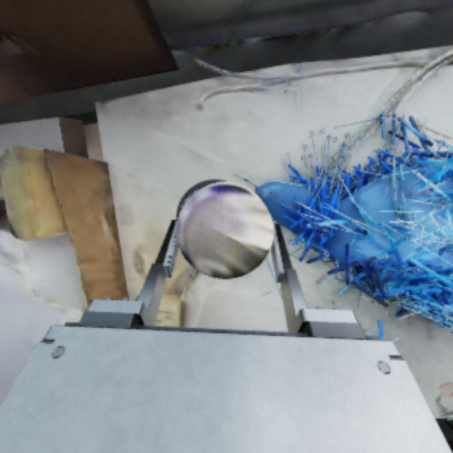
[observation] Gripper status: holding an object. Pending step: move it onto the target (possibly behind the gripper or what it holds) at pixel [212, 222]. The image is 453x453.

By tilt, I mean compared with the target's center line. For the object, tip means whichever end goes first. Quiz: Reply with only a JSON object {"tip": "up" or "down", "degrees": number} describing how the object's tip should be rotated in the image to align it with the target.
{"tip": "down", "degrees": 8}
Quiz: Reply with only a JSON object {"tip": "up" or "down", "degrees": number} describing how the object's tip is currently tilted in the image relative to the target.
{"tip": "up", "degrees": 8}
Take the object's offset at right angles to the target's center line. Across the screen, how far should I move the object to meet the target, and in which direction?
11.0 mm to the left
